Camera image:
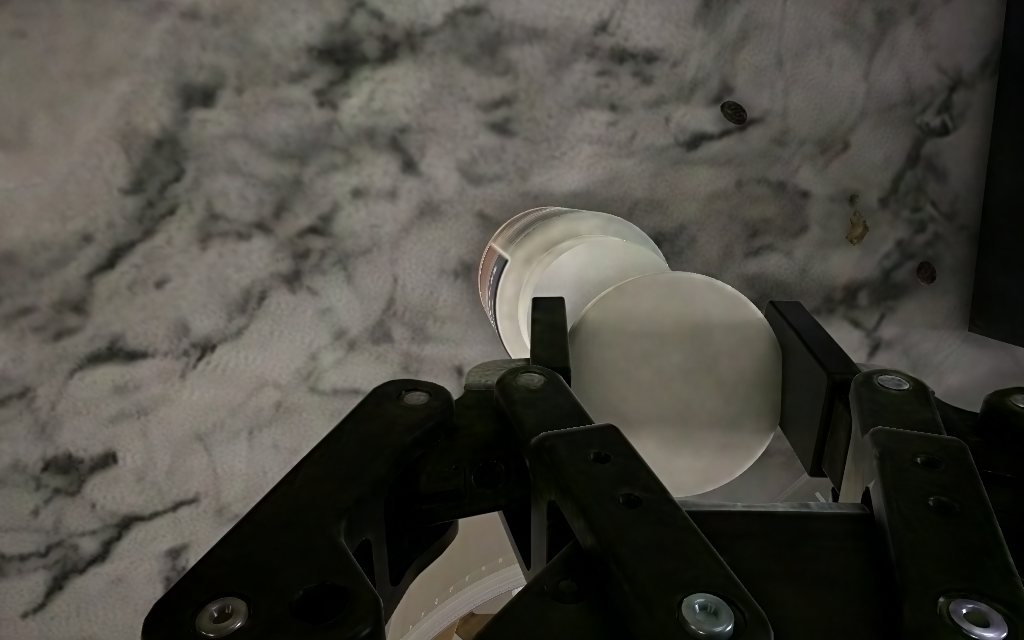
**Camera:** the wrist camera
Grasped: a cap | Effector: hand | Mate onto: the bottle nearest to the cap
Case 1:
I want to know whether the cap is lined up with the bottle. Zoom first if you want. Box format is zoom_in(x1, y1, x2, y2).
zoom_in(470, 180, 840, 550)
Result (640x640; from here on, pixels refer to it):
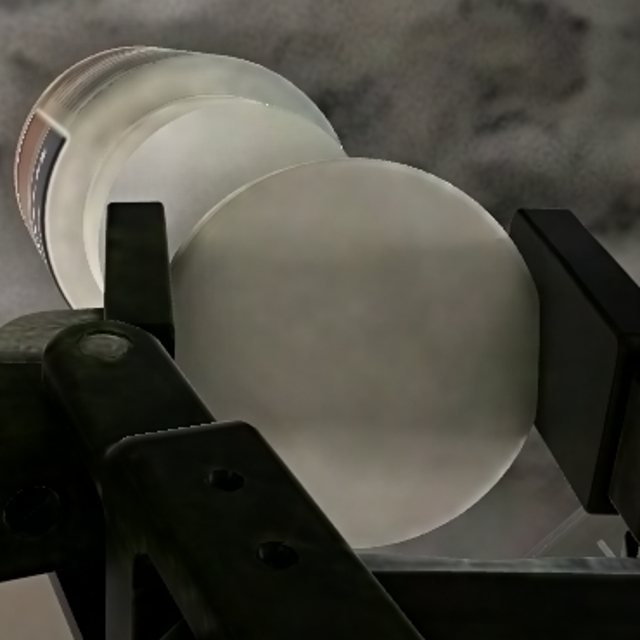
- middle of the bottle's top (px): [237, 242]
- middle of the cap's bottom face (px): [334, 345]
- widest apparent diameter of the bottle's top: 282 px
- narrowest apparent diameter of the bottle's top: 265 px
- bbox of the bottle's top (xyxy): [97, 101, 373, 378]
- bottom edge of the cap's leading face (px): [333, 529]
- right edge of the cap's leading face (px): [520, 342]
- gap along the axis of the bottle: 27.8 mm
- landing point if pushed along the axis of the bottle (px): [277, 298]
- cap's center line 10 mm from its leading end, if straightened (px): [360, 366]
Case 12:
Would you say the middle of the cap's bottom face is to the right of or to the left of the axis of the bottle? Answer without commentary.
right
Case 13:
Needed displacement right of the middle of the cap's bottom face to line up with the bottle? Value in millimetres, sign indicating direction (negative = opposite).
-6.2
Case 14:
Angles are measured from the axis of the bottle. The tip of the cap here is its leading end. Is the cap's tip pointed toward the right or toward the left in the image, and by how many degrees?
Toward the right, 6.6°
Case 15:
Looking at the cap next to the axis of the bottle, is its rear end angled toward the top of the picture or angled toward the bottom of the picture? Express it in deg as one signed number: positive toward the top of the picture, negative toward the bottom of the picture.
8.1
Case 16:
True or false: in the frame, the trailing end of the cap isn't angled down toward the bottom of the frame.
True
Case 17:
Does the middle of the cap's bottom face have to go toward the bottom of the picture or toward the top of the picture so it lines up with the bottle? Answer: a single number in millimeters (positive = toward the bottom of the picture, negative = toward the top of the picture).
-8.5
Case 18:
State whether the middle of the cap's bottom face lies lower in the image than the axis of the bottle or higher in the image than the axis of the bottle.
lower
